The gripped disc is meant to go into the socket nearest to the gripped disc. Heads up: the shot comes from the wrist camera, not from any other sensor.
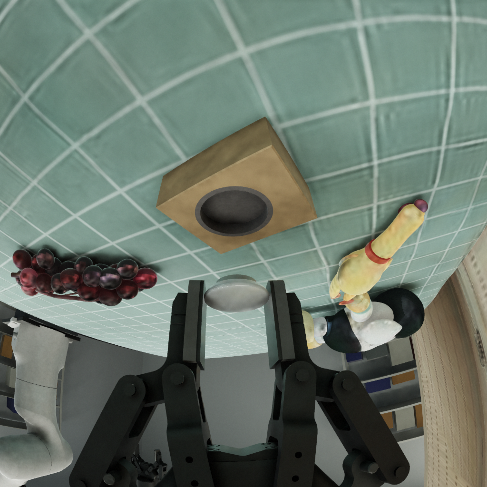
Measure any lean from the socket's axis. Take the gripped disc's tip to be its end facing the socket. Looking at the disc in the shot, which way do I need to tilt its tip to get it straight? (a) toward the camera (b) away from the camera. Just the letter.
a
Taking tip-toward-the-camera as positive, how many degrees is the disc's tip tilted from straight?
-5 degrees
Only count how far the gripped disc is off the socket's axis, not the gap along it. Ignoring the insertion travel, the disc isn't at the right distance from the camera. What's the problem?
It's too far from the camera.
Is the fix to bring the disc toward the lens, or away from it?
Toward the lens, 14.8 mm.
